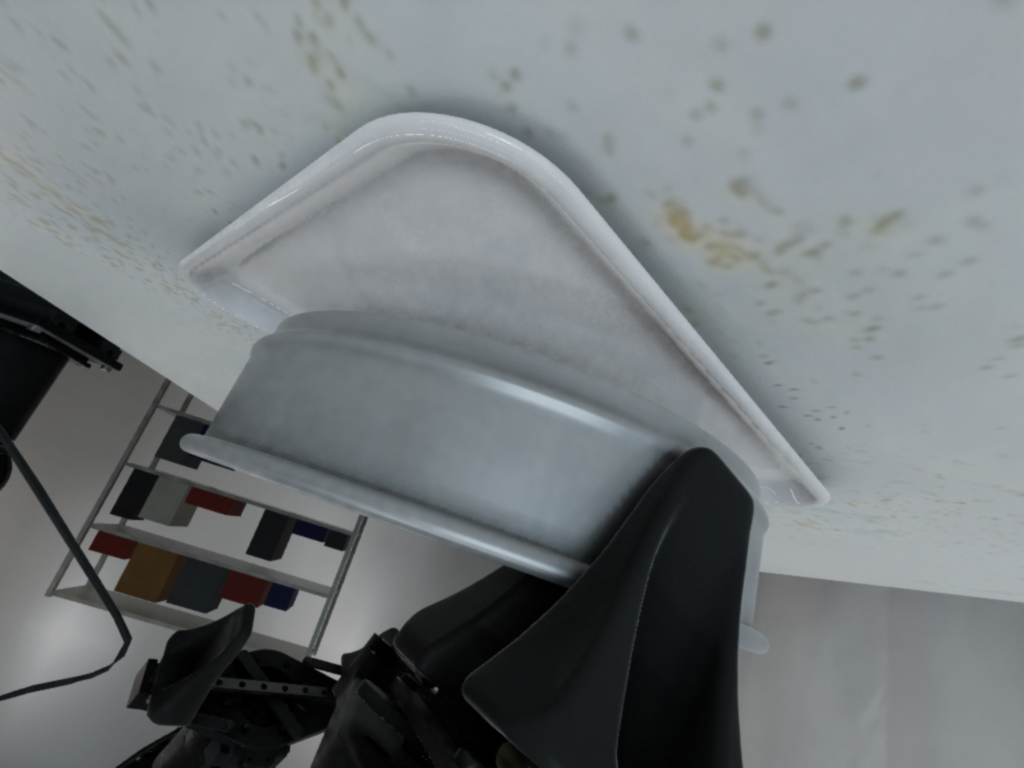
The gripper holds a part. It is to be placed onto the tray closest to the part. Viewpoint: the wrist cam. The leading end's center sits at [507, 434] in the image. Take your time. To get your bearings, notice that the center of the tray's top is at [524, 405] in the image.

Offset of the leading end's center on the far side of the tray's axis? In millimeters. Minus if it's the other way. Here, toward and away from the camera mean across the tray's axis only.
-11.5
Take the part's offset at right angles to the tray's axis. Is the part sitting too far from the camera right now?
No
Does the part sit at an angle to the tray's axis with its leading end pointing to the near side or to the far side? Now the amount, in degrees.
0°
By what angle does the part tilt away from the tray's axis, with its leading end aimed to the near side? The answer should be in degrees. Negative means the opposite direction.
0
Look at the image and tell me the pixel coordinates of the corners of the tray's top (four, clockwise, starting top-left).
[159, 278], [459, 57], [844, 516], [538, 475]
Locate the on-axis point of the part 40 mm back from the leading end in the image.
[474, 529]
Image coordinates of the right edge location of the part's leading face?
[729, 510]
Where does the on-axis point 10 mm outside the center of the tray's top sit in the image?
[518, 425]
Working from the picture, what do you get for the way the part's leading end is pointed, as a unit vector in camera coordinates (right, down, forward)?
[0.31, -0.90, 0.32]
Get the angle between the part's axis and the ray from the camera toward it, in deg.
77°
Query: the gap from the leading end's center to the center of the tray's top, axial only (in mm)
18.0 mm
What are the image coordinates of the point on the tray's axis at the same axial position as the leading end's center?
[513, 442]
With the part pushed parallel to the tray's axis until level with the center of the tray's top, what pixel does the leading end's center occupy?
[519, 395]
